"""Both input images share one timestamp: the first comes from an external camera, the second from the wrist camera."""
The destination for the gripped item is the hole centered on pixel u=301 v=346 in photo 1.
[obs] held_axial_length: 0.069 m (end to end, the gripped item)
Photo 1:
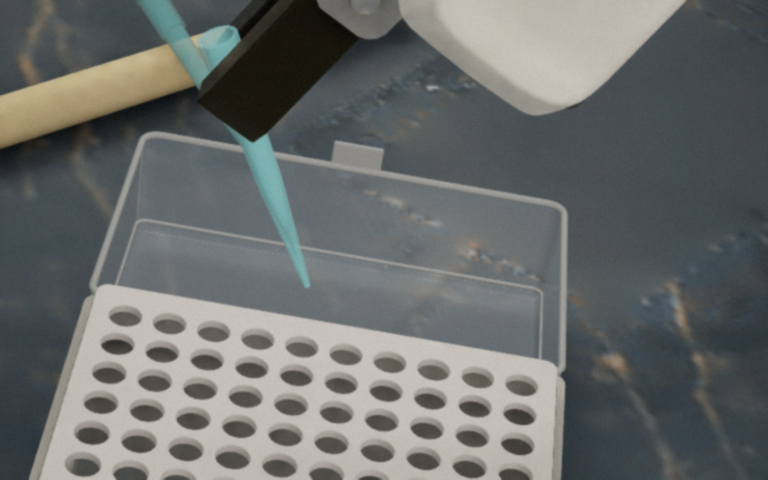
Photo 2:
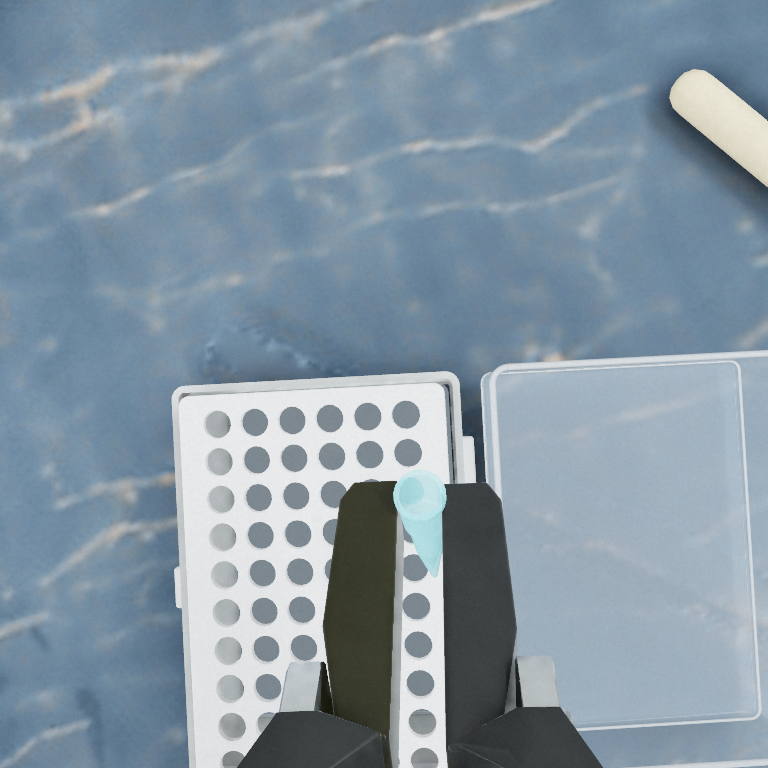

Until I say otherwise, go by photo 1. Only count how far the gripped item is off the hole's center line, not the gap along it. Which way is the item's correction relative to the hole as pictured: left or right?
Right

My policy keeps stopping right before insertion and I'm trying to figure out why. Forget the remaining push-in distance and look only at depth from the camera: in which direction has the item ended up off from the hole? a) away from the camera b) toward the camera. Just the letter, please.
a

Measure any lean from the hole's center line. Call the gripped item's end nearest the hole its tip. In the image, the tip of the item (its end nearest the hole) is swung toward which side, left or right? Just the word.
right

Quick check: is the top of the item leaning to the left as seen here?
Yes.
